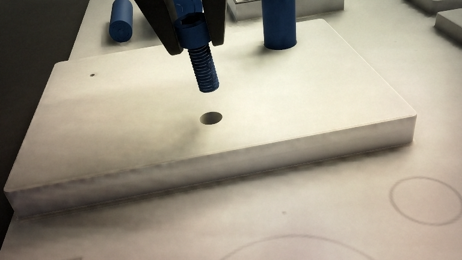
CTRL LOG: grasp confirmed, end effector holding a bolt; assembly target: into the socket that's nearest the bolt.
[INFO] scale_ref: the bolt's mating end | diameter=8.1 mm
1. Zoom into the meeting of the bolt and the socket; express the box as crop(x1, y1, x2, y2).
crop(110, 0, 270, 160)
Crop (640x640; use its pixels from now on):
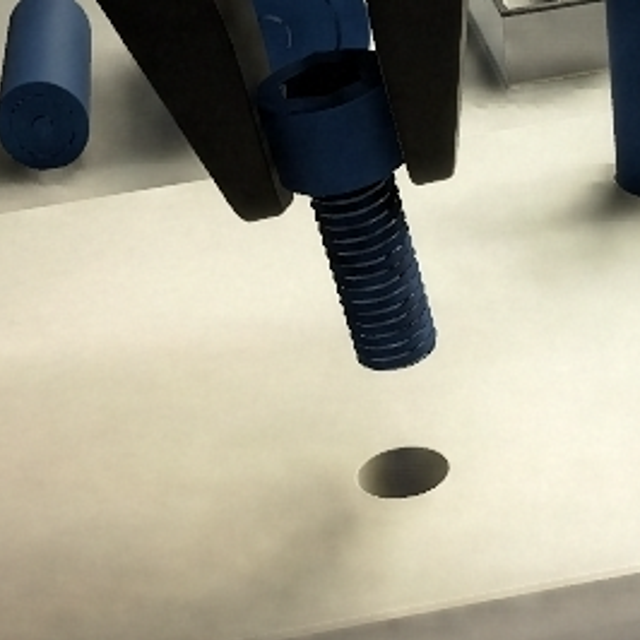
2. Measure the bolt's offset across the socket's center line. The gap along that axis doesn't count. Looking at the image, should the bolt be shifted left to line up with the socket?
Yes
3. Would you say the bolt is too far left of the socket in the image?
No
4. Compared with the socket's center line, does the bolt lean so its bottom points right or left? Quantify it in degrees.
right, 6°
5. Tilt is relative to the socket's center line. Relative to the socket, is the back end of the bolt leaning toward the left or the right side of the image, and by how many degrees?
Toward the left side, 6 degrees
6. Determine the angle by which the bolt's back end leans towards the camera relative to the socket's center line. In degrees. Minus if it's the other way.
+3
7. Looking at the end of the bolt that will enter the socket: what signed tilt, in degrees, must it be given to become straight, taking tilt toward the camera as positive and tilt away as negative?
3°
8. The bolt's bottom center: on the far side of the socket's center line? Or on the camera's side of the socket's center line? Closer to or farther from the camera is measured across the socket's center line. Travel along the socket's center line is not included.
far side
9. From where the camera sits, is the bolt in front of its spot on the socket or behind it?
behind
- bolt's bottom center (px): [398, 350]
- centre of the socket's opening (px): [402, 471]
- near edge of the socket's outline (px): [406, 496]
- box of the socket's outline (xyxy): [357, 446, 447, 497]
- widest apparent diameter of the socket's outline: 91 px
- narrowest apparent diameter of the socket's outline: 49 px
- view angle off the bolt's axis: 58°
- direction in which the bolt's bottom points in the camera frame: [0.20, 0.76, 0.61]
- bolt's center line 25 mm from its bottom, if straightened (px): [359, 104]
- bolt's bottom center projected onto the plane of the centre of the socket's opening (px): [413, 447]
